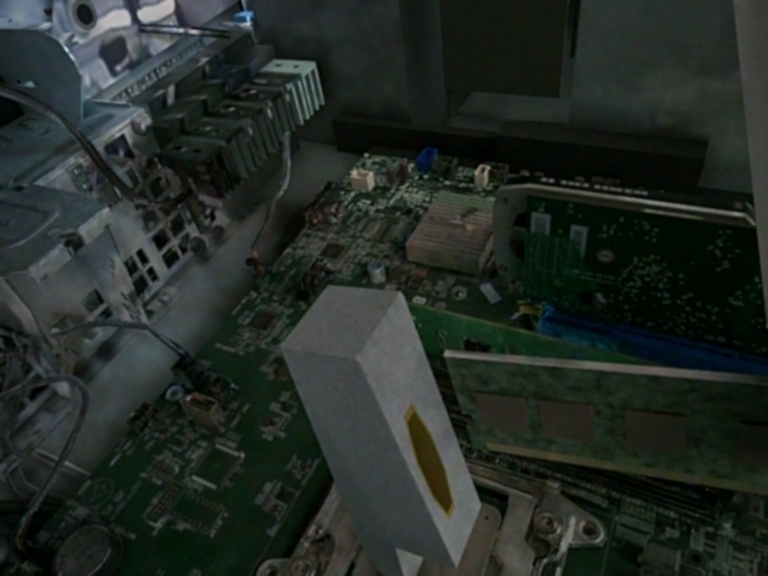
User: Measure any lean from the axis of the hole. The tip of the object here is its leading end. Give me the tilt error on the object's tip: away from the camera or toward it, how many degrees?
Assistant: Toward the camera, 4°
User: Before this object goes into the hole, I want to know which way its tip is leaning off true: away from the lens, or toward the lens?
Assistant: Toward the lens
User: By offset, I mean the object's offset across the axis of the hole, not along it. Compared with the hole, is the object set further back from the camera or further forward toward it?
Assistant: Further forward
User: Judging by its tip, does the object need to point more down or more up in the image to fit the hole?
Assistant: up
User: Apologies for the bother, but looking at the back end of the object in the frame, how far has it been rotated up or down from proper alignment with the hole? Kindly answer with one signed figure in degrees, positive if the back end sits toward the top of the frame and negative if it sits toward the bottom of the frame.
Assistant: +4°
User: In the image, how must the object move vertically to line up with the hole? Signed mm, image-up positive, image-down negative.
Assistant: -14.9 mm
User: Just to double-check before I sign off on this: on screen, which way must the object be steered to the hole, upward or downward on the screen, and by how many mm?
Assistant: Downward, 14.9 mm
